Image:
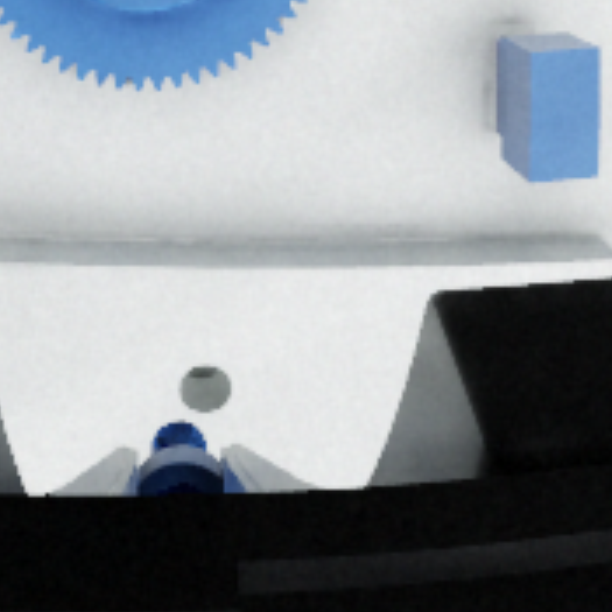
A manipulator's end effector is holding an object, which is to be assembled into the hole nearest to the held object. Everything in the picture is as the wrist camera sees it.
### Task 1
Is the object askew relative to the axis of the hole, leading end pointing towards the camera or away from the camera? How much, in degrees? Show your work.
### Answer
If it were straight, the object would be seen about 28° from end-on
It's seen about 17° from end-on
Its back end leans 28 - 17 = 11° towards the camera, so its leading end points away from the camera
So: away, 11°
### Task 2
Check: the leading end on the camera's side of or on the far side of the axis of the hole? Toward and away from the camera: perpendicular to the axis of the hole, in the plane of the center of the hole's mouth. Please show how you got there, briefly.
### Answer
Leading end at [178, 445], hole at [205, 389]
Gap along the axis ≈ 26.6 mm
Pushed straight in, it lands at [175, 374]
Its miss has a component of 17.4 px towards the camera
Scale that way ≈ 5.17 px/mm
Offset = 17.4 / 5.17 = 3.4 mm
So: camera's side
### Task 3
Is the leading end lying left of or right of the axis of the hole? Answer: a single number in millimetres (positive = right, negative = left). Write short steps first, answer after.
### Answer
Leading end at [178, 445], hole at [205, 389]
Gap along the axis ≈ 26.6 mm
Pushed straight in, it lands at [175, 374]
Its miss has a component of 28.5 px left
Scale that way ≈ 5.84 px/mm
Offset = 28.5 / 5.84 = 4.9 mm
So: -4.9
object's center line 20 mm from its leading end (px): [181, 487]
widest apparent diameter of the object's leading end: 55 px
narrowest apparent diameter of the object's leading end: 50 px
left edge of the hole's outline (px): [179, 391]
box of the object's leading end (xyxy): [150, 419, 206, 470]
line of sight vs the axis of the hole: 25°
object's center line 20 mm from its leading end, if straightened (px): [181, 511]
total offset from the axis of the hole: 5.9 mm
